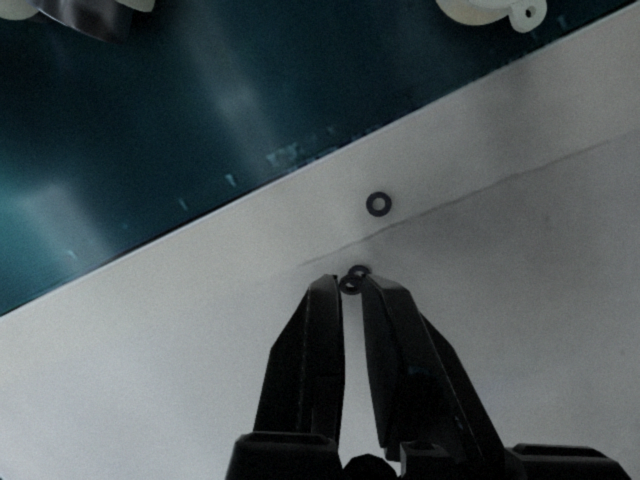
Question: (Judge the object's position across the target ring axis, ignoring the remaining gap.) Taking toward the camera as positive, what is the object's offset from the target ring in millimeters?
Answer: 3 mm
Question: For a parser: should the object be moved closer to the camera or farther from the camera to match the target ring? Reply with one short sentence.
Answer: It should be moved farther from the camera.
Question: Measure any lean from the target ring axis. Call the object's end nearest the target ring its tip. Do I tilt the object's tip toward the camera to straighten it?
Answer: No.
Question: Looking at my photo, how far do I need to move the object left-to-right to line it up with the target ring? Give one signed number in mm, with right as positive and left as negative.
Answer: +3 mm
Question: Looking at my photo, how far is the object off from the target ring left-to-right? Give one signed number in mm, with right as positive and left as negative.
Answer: -3 mm
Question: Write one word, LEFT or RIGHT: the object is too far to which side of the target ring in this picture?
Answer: LEFT
